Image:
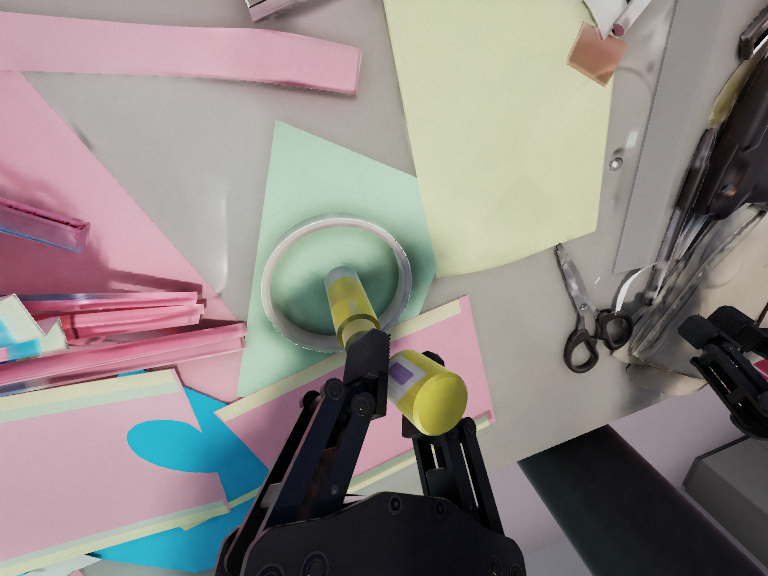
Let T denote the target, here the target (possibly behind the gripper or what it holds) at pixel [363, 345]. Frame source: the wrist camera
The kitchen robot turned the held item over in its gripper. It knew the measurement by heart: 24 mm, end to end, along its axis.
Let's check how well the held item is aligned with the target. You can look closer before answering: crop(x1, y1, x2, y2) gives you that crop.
crop(250, 280, 450, 480)
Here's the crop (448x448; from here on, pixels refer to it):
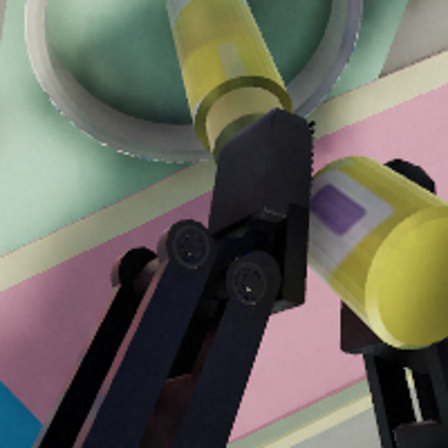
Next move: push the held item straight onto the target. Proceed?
No. Swing the held item's back end 16° to the left and 14° away from the viewer, pivoting on its leading end. Move the held item 11.0 mm to the left. Then push it straight on.
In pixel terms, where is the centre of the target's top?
(254, 147)
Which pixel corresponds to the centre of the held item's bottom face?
(347, 215)
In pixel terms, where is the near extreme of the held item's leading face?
(324, 166)
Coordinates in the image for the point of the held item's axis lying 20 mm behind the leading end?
(417, 269)
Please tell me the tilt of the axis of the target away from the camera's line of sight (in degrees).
39°
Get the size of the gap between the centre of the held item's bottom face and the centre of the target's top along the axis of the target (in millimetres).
25.5 mm
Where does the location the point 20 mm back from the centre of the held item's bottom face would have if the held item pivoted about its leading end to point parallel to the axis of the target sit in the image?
(391, 311)
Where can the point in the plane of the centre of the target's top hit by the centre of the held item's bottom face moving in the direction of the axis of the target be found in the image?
(306, 127)
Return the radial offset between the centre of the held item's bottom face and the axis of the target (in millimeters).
11.0 mm
